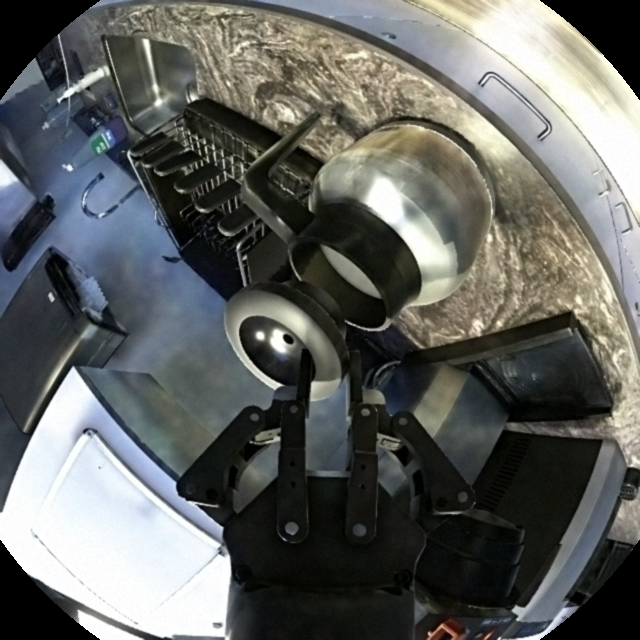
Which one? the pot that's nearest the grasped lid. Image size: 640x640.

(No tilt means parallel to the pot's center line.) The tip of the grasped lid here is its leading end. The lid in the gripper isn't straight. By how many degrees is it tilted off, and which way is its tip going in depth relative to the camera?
28°, tip away from the camera
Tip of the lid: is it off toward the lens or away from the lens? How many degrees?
Away from the lens, 28°
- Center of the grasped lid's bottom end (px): (306, 318)
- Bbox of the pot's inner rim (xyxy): [291, 241, 386, 328]
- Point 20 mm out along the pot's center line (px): (320, 306)
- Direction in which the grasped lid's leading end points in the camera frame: [0.45, -0.55, 0.71]
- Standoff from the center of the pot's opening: 34 mm
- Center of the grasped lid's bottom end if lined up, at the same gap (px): (308, 319)
